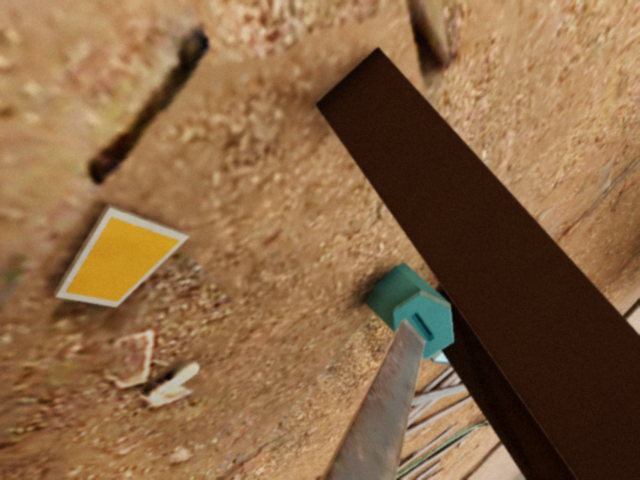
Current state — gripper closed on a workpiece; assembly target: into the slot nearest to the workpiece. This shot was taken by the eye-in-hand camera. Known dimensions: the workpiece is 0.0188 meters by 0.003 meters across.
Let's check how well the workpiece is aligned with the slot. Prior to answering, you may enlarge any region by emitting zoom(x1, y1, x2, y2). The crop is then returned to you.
zoom(360, 280, 460, 380)
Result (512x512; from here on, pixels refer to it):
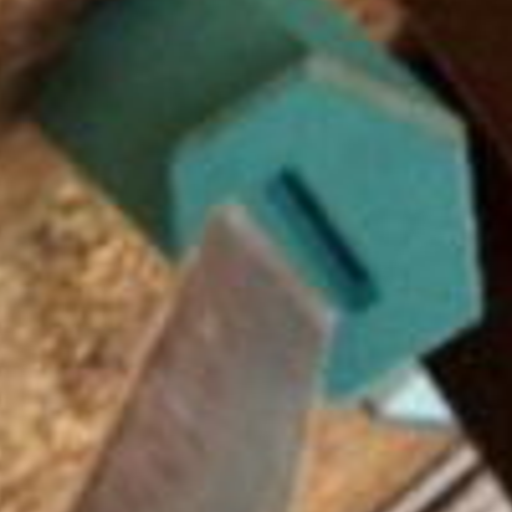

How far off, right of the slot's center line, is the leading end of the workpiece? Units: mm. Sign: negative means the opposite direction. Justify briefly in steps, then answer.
Leading end at (274, 260), slot at (321, 240)
Gap along the axis ≈ 26.8 mm
Pushed straight in, it lands at (287, 216)
Its miss has a component of 34.6 px left
Scale that way ≈ 7.82 px/mm
Offset = 34.6 / 7.82 = 4.4 mm
So: -4.4

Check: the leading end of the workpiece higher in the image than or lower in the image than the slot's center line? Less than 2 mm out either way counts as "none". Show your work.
Leading end at (274, 260), slot at (321, 240)
Gap along the axis ≈ 26.8 mm
Pushed straight in, it lands at (287, 216)
Its miss has a component of 22.8 px up in the image
Scale that way ≈ 7.61 px/mm
Offset = 22.8 / 7.61 = 3.0 mm
So: higher

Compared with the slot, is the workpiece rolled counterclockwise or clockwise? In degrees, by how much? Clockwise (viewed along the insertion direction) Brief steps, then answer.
Across its leading end, its midline runs from (221, 201) to (328, 320)
Matched to the slot, that would run from (228, 195) to (320, 326)
So it's rolled about 7° counterclockwise
So: counterclockwise, 7 deg

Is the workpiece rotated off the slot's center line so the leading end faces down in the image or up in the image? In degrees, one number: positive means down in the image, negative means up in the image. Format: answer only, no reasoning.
1

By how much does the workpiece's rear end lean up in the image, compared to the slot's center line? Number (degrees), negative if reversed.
1
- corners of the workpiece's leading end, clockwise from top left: (212, 209), (230, 193), (338, 312), (319, 328)
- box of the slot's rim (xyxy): [259, 164, 384, 316]
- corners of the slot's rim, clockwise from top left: (259, 184), (290, 164), (384, 297), (353, 316)
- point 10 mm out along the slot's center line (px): (318, 257)
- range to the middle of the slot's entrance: 34.3 cm
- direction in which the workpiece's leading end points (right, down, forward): [0.25, -0.03, 0.97]
